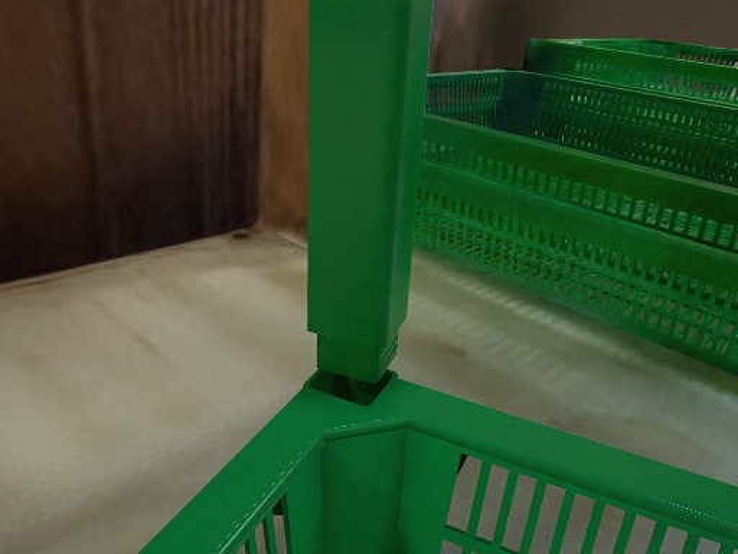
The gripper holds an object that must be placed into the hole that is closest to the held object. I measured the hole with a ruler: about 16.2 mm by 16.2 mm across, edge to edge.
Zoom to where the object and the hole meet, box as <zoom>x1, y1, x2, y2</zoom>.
<zoom>190, 170, 520, 500</zoom>
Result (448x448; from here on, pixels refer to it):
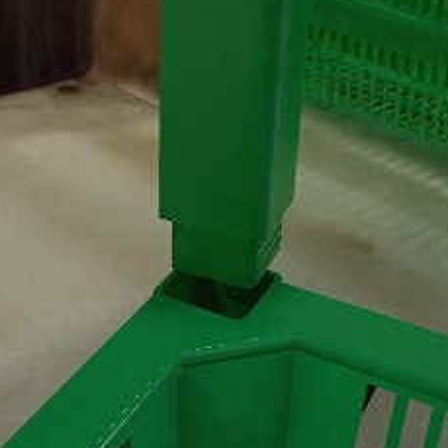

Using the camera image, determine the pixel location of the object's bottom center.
(228, 257)

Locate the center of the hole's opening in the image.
(219, 284)

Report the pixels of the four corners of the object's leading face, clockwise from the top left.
(206, 227), (282, 246), (252, 291), (171, 269)

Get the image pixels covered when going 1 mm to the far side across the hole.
3.1

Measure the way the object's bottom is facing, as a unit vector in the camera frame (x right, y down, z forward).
[-0.05, 0.89, 0.45]

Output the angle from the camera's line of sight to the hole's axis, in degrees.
56 degrees

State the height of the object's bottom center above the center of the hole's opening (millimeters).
3.0 mm

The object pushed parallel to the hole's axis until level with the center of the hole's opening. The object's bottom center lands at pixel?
(227, 271)

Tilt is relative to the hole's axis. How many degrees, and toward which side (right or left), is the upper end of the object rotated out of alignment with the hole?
2° to the left

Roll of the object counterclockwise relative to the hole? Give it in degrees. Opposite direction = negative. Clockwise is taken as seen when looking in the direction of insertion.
3

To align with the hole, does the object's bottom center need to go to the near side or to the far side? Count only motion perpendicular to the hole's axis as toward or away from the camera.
near side

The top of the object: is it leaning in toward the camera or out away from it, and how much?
In toward the camera, 2 degrees

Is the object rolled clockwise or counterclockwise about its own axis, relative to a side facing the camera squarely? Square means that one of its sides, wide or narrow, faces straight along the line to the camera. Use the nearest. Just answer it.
clockwise
